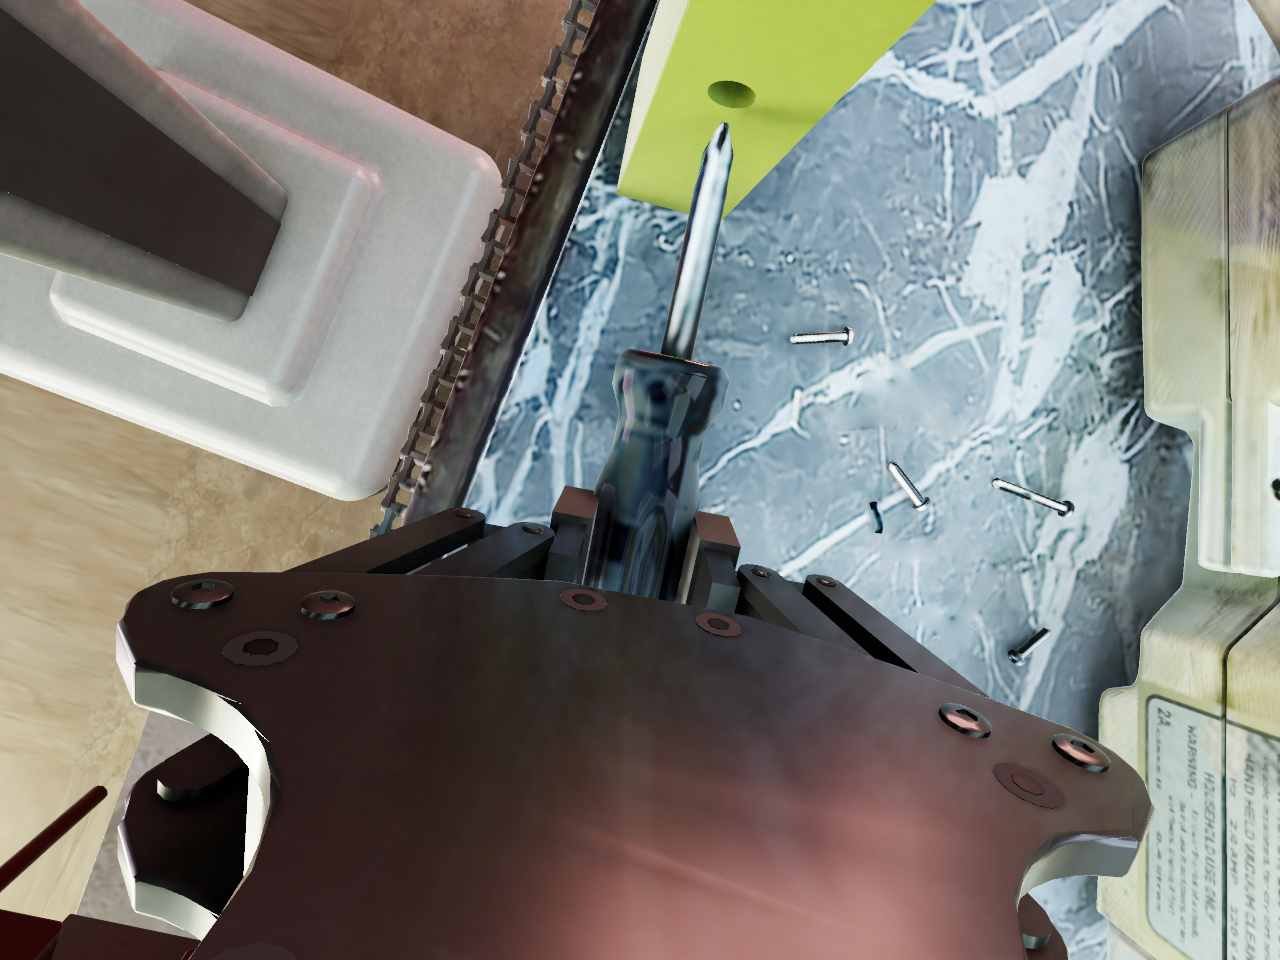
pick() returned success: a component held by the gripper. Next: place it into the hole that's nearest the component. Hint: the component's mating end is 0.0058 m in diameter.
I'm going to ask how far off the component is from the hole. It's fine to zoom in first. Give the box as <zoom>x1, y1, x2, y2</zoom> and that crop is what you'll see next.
<zoom>600, 10, 880, 290</zoom>
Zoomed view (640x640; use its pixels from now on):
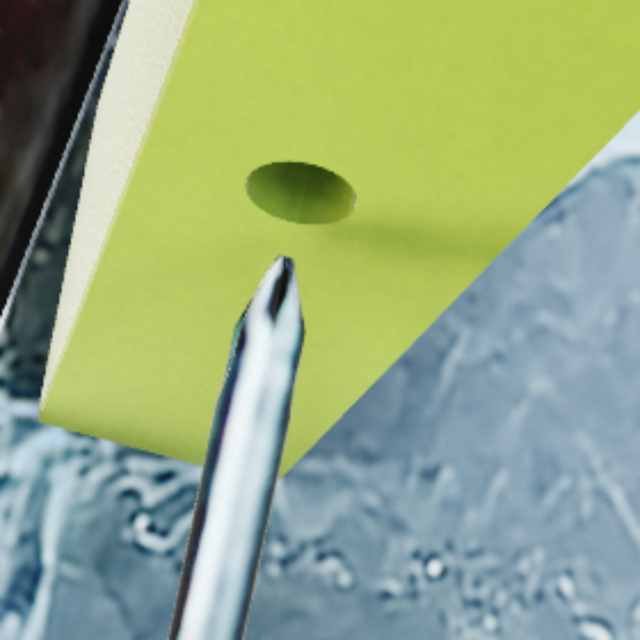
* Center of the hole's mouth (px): (300, 194)
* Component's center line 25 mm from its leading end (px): (213, 600)
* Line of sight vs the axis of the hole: 63°
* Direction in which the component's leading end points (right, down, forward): [0.20, -0.96, -0.18]
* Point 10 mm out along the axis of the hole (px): (271, 335)
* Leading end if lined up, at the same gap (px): (293, 230)
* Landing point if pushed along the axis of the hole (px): (291, 223)
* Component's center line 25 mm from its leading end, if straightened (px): (216, 593)
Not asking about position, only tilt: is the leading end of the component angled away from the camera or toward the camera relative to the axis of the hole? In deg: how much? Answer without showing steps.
Toward, 7°
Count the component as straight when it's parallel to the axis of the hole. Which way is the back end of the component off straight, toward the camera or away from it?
Away from the camera, by 7°.
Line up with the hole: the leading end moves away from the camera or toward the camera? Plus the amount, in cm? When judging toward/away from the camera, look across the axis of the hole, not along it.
Toward, 0.42 cm
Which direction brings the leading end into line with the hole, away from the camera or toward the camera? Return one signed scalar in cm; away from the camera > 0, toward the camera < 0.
-0.42
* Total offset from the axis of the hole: 0.42 cm
